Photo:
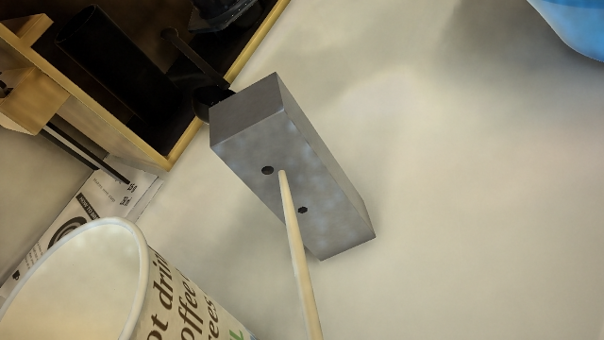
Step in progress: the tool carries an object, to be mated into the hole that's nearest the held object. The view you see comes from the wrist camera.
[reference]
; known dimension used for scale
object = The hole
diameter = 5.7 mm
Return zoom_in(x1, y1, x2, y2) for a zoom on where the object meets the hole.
zoom_in(230, 140, 330, 240)
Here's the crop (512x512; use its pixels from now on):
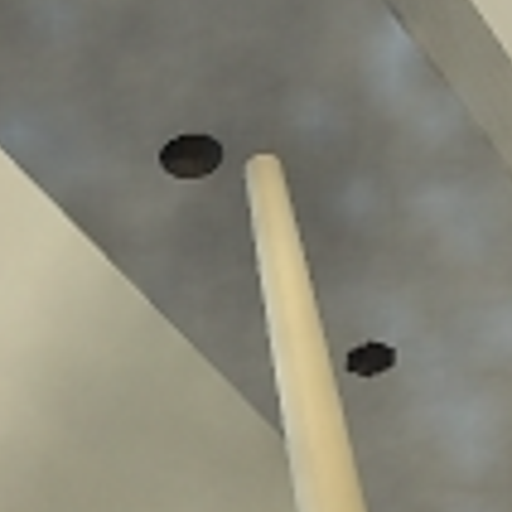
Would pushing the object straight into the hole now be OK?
No. Tilt the object's rear end 6° away from the camera, pivoting on its leading end. Move the object 6.1 mm left and 1.3 mm towards the camera. Then push it straight in.
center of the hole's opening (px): [191, 156]
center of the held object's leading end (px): [262, 166]
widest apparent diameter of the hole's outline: 64 px
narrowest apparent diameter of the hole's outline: 45 px
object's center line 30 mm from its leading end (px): [309, 399]
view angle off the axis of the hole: 45°
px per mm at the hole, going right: 11.2
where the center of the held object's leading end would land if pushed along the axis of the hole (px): [260, 155]
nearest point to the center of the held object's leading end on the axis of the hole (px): [193, 167]
